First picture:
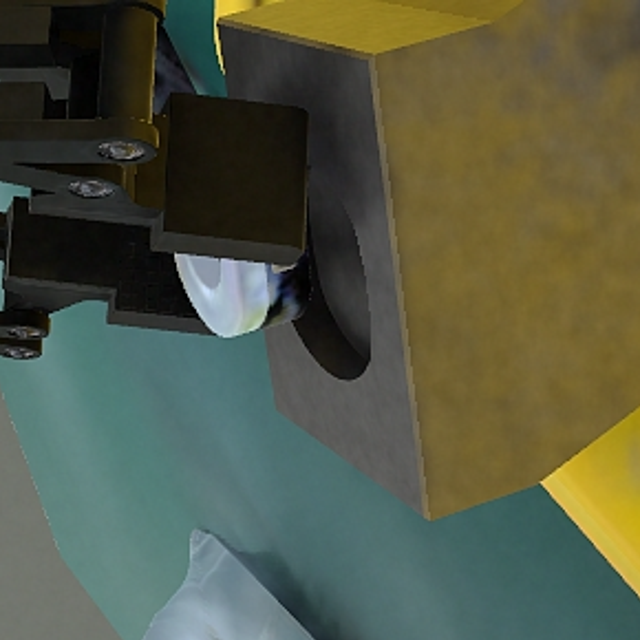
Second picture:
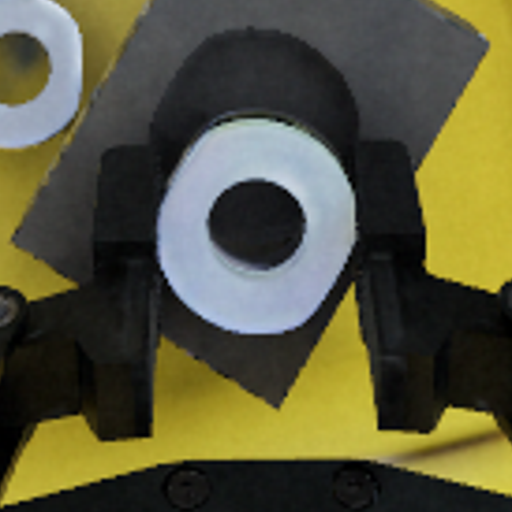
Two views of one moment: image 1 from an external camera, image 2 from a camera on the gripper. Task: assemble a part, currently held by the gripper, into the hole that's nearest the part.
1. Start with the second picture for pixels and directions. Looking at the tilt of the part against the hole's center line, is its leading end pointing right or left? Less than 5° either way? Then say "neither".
neither
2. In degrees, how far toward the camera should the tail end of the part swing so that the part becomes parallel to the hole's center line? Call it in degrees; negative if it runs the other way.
1
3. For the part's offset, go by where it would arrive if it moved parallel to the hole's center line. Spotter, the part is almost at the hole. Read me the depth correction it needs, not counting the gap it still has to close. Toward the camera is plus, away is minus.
+8.5 mm
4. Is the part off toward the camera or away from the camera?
away from the camera
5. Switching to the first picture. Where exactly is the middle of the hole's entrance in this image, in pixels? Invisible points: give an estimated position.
(317, 271)
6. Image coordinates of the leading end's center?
(268, 220)
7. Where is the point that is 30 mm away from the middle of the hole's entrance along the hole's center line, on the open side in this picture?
(109, 333)
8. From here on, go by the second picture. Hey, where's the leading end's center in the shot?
(254, 205)
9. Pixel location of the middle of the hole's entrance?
(253, 135)
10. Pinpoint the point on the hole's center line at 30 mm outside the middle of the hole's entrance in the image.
(257, 204)
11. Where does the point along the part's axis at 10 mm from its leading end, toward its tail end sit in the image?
(256, 231)
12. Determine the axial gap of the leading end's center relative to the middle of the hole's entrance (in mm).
4.1 mm
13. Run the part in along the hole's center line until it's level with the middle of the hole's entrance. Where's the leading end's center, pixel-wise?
(254, 195)
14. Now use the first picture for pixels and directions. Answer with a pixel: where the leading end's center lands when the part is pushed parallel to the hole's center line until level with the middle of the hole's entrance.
(295, 212)
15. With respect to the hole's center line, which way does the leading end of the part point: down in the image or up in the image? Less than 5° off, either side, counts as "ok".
ok
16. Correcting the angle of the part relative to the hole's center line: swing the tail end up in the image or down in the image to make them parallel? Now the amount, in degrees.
0°
